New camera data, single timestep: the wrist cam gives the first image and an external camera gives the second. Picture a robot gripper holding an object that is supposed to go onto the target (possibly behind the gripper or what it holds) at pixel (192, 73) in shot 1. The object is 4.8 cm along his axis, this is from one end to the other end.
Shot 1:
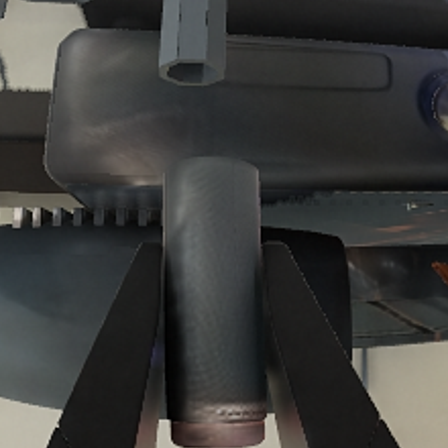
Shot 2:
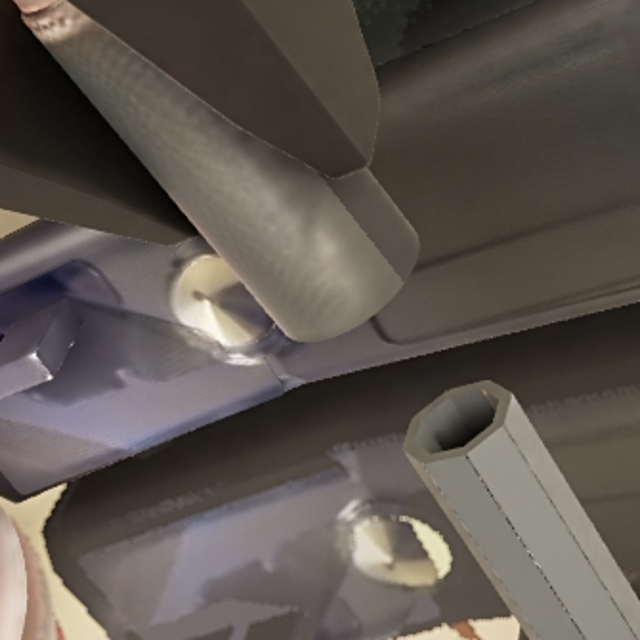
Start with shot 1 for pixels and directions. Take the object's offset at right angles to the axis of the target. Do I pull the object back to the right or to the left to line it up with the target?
left
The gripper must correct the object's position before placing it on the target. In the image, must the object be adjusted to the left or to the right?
To the left
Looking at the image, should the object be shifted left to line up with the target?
Yes
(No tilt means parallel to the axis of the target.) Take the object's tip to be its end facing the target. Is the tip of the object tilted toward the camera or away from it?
away
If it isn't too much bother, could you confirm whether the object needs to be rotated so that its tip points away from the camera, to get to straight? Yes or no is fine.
No
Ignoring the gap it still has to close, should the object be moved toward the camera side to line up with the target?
Yes
